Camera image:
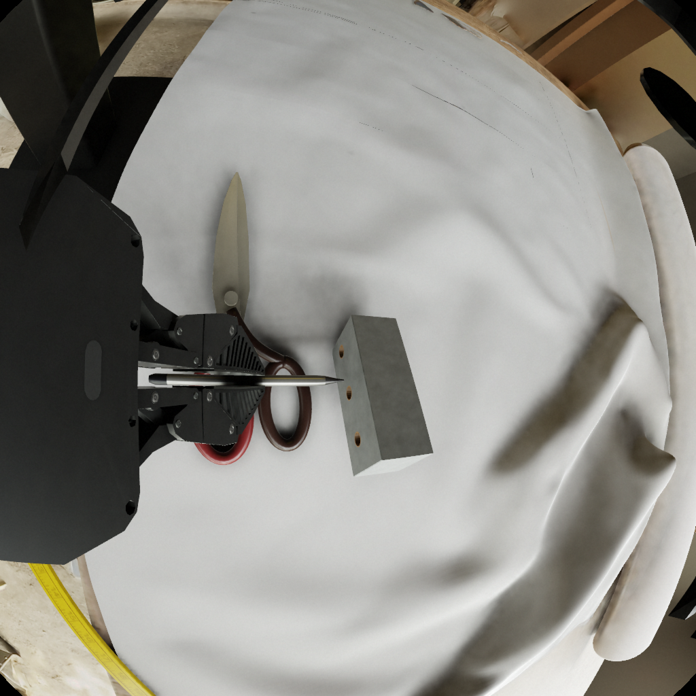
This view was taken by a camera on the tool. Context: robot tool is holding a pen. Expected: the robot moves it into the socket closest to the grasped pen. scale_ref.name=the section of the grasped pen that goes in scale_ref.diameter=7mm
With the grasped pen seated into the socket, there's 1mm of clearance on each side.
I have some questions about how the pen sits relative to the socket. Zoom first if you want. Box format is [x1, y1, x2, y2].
[270, 340, 370, 440]
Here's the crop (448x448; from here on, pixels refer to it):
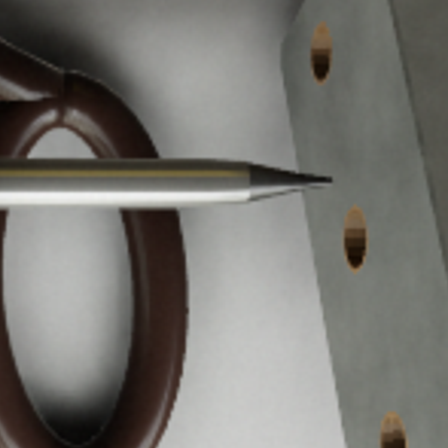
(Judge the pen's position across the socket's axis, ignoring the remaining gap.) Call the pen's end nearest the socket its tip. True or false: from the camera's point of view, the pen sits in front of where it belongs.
False
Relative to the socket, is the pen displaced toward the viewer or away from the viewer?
Away from the viewer
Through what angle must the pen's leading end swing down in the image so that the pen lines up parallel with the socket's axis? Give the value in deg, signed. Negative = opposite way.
1
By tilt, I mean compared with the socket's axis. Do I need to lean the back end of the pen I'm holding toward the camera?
Yes.
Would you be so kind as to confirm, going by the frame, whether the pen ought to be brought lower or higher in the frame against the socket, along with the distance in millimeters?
Lower, 8.8 mm
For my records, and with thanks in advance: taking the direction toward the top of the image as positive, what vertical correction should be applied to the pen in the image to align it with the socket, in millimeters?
-8.8 mm
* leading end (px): [333, 181]
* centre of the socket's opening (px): [355, 238]
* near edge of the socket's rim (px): [366, 239]
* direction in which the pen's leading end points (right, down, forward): [0.95, 0.02, 0.31]
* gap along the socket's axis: 1.8 mm
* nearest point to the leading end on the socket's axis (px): [343, 239]
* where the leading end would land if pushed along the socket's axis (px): [344, 181]
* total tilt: 3°
